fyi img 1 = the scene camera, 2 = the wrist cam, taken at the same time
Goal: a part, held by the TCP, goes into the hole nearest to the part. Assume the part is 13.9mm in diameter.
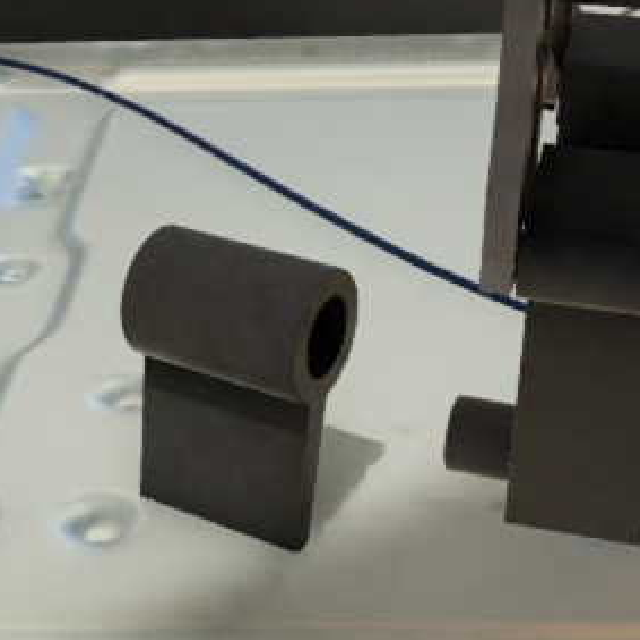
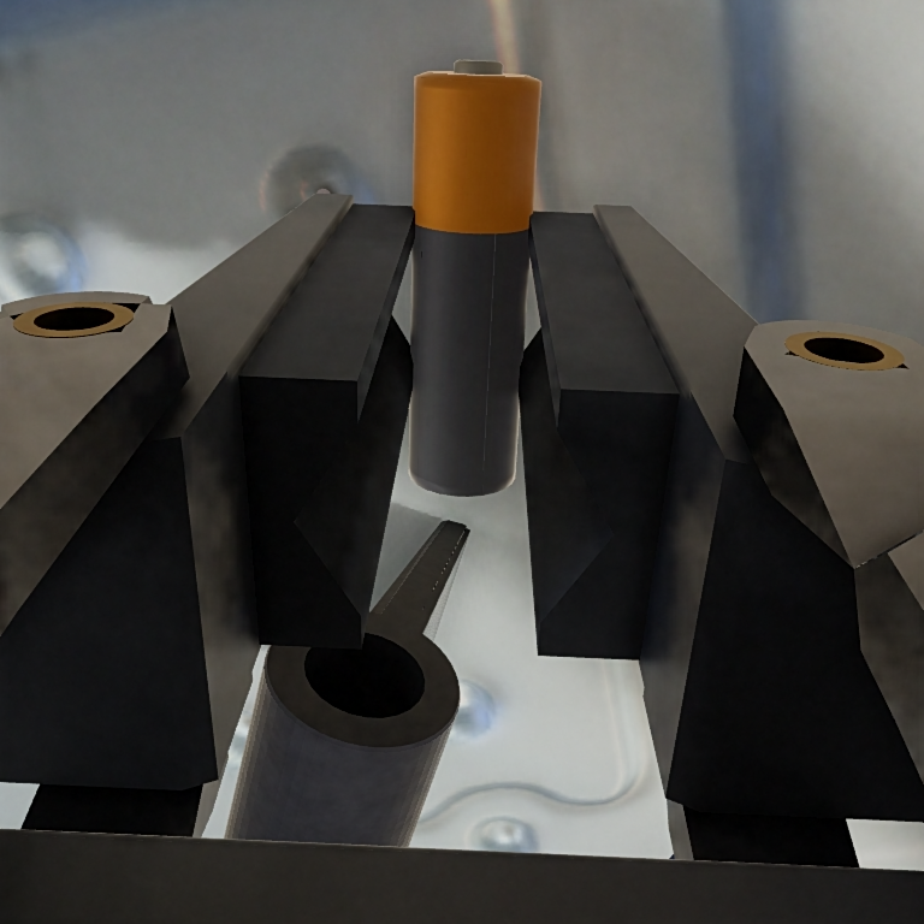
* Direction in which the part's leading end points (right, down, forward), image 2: [-0.04, 0.91, 0.41]
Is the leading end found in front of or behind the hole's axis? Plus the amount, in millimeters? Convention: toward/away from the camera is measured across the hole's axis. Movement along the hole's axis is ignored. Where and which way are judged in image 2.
Behind, 9.4 mm
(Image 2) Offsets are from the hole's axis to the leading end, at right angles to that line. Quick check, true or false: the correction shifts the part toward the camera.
True
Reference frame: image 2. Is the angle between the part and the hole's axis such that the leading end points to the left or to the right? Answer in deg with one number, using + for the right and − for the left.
14
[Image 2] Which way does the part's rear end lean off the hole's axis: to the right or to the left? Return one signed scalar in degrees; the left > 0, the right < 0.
14
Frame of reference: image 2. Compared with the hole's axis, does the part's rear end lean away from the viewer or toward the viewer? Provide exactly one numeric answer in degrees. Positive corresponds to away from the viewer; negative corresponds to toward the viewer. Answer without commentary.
2
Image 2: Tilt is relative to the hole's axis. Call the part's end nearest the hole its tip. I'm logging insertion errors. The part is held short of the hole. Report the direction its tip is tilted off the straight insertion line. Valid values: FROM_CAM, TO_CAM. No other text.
TO_CAM
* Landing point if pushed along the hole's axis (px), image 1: x=314, y=390
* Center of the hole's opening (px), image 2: x=365, y=672
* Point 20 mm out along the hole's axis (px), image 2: x=400, y=553
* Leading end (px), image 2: x=461, y=479
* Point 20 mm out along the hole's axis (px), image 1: x=422, y=364
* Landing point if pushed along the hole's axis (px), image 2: x=410, y=640
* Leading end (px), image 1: x=448, y=431
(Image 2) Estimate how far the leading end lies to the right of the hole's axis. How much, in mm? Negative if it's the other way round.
4.7
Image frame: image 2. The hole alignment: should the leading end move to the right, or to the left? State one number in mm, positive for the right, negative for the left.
-4.7
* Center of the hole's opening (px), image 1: x=327, y=337
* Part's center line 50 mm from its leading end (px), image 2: x=478, y=65
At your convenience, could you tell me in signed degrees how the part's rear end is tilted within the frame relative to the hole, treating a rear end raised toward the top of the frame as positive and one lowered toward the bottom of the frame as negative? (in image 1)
+6°
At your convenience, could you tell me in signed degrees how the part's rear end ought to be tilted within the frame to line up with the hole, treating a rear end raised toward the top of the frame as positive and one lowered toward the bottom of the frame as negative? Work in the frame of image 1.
-6°
